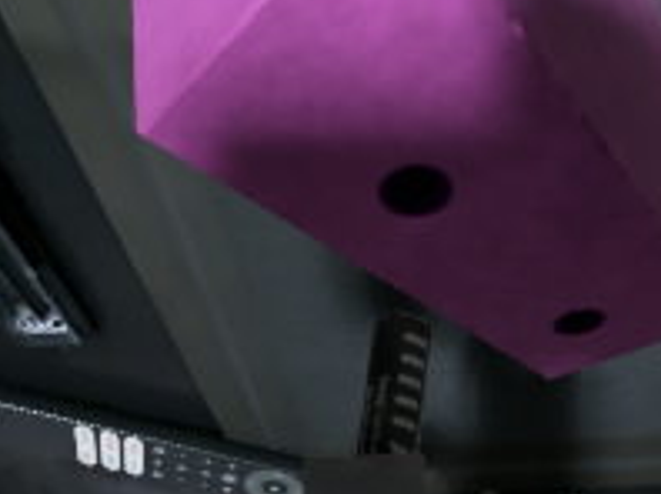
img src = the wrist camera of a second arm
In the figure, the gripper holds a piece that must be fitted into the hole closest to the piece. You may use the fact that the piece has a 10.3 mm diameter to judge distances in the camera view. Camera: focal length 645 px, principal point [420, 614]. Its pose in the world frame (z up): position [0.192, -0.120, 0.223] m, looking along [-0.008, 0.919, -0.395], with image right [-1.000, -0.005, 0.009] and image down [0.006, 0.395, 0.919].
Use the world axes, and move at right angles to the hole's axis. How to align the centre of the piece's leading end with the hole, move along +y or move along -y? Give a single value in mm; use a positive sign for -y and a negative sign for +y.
-10.6
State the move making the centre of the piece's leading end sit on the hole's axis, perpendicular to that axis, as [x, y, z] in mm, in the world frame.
[-3.4, 10.6, -4.1]
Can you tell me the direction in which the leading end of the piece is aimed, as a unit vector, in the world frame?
[-0.14, -0.33, -0.93]
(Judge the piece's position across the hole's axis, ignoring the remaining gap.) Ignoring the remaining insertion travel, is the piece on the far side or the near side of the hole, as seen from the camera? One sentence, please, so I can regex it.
It is on the near side.
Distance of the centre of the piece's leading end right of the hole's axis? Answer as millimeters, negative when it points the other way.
-3.2
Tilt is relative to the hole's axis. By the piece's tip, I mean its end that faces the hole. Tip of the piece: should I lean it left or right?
Left.
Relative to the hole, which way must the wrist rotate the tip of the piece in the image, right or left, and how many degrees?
Left, 10 degrees
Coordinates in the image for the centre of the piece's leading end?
[404, 327]
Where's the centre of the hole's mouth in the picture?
[415, 192]
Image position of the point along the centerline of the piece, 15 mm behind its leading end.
[392, 412]
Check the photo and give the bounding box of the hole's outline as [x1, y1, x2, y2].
[381, 167, 449, 214]
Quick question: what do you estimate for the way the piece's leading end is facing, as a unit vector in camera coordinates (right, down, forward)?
[0.13, -0.99, 0.06]
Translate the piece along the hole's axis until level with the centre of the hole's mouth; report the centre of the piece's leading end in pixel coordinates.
[395, 146]
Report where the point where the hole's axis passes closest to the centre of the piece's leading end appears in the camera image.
[423, 356]
